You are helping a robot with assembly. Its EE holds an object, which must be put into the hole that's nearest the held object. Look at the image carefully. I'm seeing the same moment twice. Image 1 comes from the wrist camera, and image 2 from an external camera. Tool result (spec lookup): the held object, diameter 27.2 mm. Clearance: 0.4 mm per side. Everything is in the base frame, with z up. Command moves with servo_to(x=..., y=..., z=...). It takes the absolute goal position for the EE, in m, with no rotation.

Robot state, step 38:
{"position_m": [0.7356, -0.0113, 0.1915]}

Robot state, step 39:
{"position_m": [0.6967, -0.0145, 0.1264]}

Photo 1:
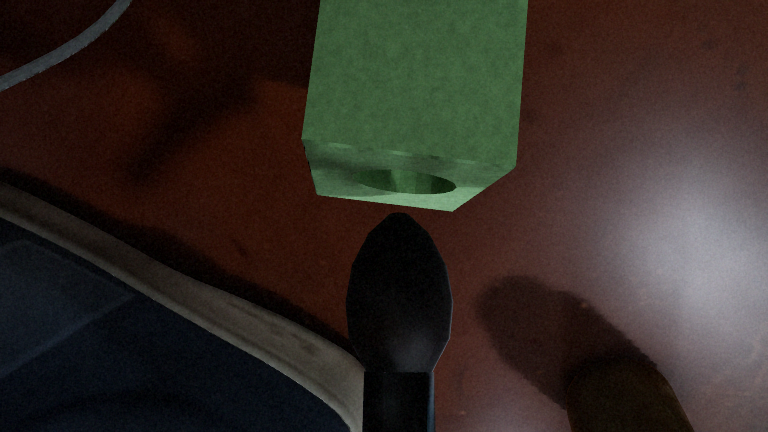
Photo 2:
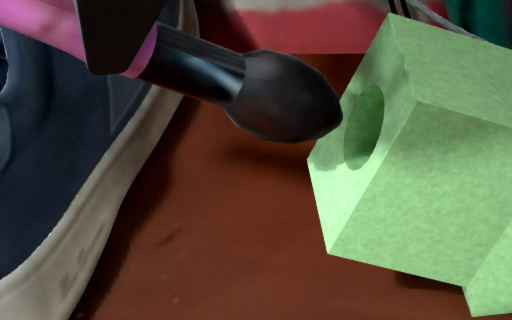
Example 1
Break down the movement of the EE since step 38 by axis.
[-0.0389, -0.0032, -0.0651]
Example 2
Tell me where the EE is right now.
[0.6967, -0.0145, 0.1264]
